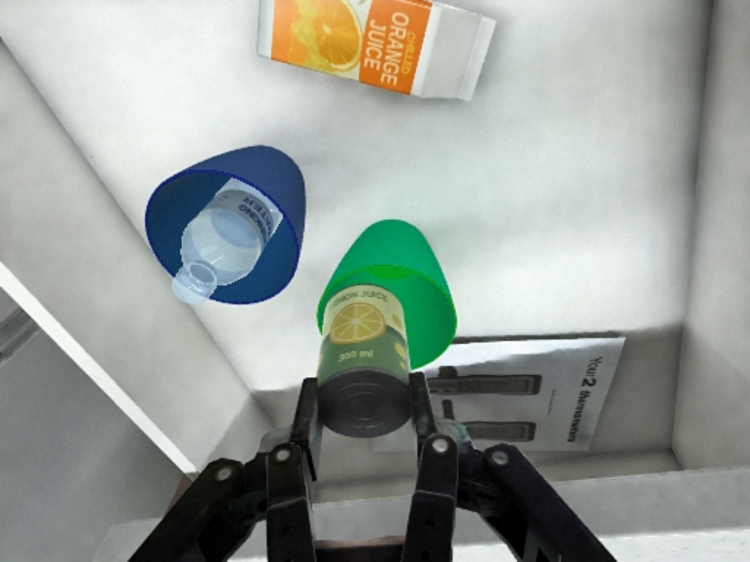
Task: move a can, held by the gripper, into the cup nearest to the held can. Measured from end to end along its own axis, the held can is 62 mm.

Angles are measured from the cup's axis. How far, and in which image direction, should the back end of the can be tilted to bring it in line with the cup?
6° to the left
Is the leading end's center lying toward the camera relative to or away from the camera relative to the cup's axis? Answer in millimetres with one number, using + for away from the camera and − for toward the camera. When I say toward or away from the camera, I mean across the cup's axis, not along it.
-7.5
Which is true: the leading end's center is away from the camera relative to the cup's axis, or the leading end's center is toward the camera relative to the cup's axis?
toward
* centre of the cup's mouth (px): [386, 324]
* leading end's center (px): [364, 314]
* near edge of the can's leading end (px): [367, 282]
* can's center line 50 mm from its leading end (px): [364, 385]
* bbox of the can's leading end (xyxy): [324, 282, 402, 343]
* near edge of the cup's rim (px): [394, 268]
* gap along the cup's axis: 3.1 mm
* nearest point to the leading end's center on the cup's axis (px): [385, 328]
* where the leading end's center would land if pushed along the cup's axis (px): [364, 311]
